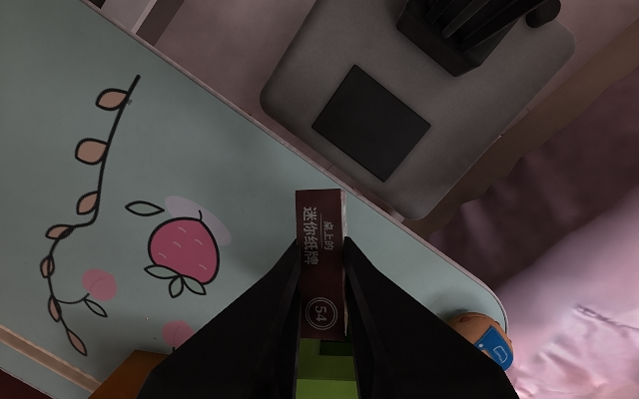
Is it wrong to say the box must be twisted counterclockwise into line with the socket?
No
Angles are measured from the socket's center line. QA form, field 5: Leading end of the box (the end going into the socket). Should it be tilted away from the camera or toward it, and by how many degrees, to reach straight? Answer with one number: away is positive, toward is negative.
13.6°
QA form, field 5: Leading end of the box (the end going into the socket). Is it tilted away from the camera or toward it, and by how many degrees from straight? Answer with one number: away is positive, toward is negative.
-13.6°
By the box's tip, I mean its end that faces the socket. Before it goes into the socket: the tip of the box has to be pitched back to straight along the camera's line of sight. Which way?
Away from the lens
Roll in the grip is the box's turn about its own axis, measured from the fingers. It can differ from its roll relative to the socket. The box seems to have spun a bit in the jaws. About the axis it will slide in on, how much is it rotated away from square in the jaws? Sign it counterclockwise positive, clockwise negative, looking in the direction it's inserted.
-7.9°
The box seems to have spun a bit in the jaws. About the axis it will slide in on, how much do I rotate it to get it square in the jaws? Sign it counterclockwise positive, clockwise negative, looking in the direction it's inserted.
7.9°
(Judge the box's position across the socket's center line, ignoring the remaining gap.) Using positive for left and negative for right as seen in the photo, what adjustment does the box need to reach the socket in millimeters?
-3.0 mm
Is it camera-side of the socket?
Yes.
